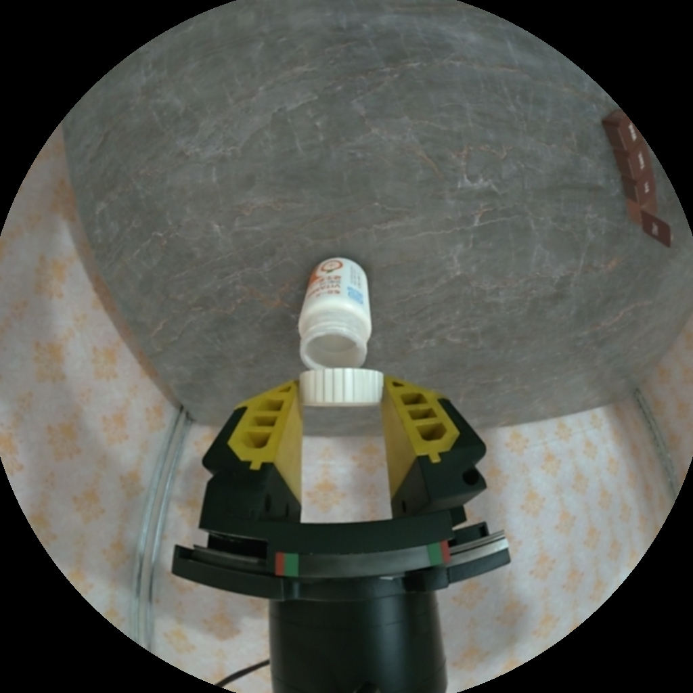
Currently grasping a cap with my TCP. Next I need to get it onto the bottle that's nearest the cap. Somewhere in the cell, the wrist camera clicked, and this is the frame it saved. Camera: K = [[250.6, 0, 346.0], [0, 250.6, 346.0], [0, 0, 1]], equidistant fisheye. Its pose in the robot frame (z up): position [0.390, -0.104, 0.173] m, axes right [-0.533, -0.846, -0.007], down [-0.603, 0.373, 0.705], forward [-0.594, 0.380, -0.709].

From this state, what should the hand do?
Swing the cap's rear end 2 deg left and 30 deg towards the camera, pivoting on its leading end. Shift the cap 0.51 cm left. Then slide it straight on.

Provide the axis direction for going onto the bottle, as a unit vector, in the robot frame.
[0.00, 0.00, -1.00]

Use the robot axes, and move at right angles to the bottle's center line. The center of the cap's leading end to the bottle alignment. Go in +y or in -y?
+y
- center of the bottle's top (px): (332, 356)
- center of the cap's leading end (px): (341, 375)
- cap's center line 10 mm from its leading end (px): (341, 395)
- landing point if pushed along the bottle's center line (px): (342, 357)
